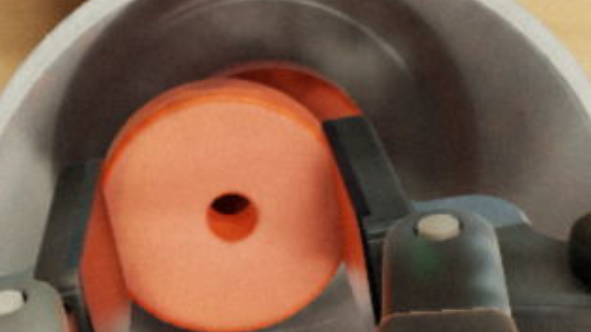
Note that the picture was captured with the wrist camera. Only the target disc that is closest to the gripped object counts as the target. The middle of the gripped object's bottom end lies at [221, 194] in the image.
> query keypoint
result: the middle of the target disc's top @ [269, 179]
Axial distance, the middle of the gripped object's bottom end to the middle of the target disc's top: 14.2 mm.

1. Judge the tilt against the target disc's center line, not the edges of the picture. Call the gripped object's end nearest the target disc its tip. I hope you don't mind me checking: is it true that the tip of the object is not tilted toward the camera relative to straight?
No

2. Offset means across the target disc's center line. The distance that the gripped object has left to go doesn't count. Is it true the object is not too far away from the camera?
Yes

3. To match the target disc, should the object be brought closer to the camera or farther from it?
Farther

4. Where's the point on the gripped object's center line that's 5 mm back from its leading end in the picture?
[222, 206]

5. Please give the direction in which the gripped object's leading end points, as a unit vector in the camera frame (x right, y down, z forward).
[0.00, -0.29, 0.96]

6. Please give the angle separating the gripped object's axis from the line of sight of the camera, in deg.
21

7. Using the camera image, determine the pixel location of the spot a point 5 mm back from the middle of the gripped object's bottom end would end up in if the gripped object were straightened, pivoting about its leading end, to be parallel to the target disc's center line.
[223, 205]

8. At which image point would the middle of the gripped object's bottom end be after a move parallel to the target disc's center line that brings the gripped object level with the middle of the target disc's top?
[218, 168]
